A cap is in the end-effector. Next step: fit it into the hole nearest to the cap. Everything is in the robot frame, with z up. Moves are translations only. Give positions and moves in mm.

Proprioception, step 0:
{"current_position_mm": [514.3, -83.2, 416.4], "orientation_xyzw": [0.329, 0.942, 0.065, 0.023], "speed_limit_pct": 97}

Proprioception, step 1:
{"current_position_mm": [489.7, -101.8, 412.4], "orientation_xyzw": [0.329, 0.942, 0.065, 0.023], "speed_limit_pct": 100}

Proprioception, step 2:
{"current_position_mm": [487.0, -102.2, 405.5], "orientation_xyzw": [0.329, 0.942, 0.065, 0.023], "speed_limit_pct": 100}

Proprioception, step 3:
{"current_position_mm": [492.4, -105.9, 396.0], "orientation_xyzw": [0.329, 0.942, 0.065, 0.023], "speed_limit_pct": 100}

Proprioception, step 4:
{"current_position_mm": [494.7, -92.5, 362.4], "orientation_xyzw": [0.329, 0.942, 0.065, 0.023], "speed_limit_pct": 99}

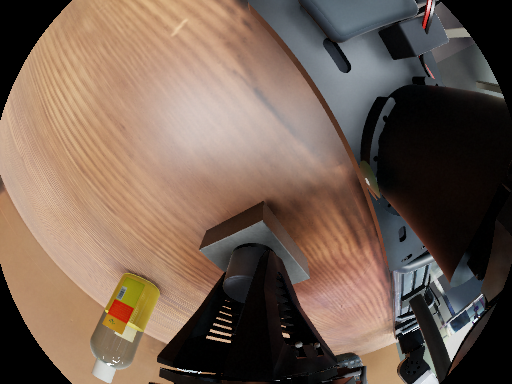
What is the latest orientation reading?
[0.329, 0.942, 0.065, 0.023]
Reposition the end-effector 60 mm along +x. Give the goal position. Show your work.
Now at [494.7, -92.5, 362.4]
Move by [60.0, 0.0, 0.0]
x: 494.7 + 60.0 = 554.7
y: -92.5 + 0.0 = -92.5
z: 362.4 + 0.0 = 362.4
Answer: [554.7, -92.5, 362.4]
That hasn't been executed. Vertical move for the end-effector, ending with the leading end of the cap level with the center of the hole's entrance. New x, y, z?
[494.7, -92.5, 360.1]
